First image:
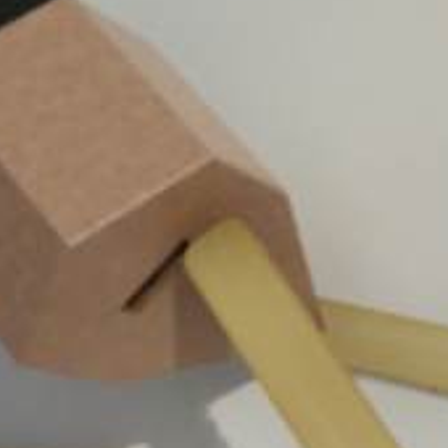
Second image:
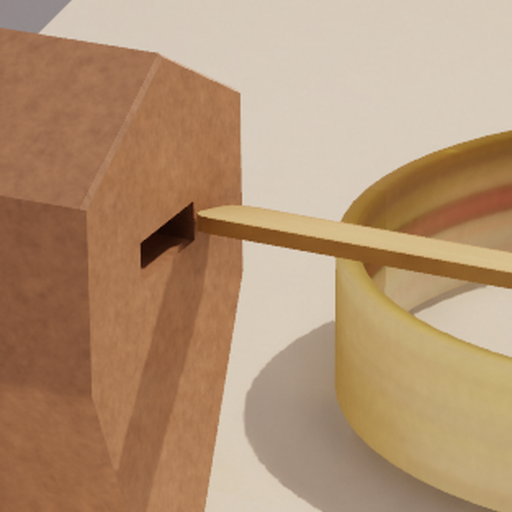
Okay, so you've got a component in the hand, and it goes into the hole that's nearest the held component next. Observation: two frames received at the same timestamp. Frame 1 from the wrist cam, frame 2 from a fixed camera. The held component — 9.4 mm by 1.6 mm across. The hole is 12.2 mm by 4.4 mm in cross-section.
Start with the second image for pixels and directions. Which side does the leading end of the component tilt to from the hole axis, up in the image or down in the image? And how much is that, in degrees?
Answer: up, 0.5°
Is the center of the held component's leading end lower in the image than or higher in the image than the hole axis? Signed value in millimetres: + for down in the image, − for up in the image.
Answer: -3.3
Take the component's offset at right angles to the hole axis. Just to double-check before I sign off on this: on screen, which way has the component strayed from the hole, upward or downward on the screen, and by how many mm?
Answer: Upward, 3.3 mm
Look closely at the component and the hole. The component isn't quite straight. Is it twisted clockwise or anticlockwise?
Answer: clockwise
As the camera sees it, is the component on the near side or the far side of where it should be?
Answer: the far side
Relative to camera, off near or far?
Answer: Far
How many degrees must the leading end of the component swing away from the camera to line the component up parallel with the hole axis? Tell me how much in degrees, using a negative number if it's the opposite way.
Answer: -6.4
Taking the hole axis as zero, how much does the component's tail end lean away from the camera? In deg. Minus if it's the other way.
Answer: -6.4
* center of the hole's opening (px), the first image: [159, 278]
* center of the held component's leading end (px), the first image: [208, 235]
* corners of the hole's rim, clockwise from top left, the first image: [183, 240], [200, 246], [137, 315], [118, 310]
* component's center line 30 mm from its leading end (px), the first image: [333, 421]
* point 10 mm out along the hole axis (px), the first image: [205, 332]
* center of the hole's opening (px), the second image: [167, 241]
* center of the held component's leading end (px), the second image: [210, 216]
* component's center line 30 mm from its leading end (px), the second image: [465, 262]
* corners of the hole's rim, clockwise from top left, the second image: [140, 243], [193, 200], [194, 240], [141, 283]
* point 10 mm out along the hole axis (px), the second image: [256, 257]
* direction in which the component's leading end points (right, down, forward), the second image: [-0.88, -0.16, 0.46]
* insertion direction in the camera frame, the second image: [-0.92, -0.16, 0.35]
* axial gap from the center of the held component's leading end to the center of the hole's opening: 0.8 mm
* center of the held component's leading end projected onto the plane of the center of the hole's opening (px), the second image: [203, 215]
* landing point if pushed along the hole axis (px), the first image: [205, 230]
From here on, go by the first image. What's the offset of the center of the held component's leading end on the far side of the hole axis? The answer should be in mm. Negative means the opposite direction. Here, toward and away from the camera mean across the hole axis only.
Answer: -1.9
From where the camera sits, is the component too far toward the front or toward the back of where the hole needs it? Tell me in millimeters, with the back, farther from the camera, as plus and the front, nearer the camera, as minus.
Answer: -1.9 mm
